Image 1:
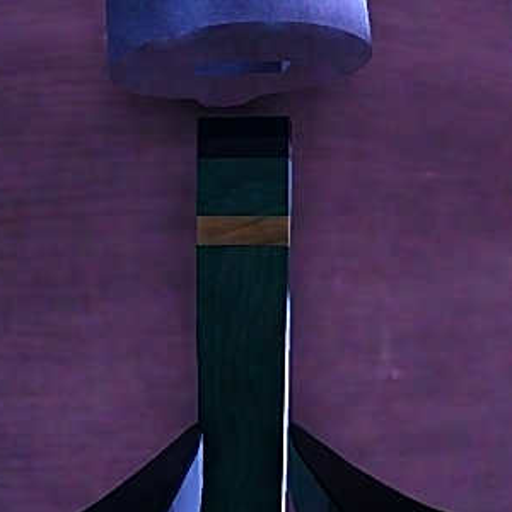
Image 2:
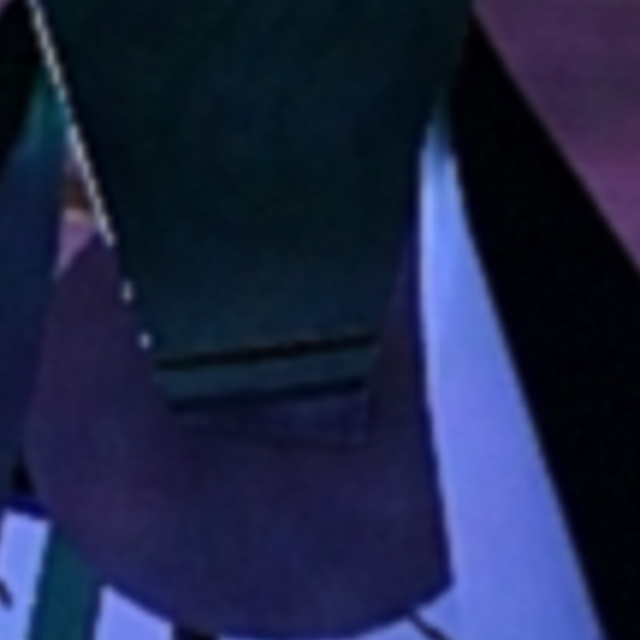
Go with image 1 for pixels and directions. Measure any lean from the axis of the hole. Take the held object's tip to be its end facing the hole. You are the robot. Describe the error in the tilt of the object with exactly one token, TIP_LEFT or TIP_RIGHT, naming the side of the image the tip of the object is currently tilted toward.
TIP_RIGHT
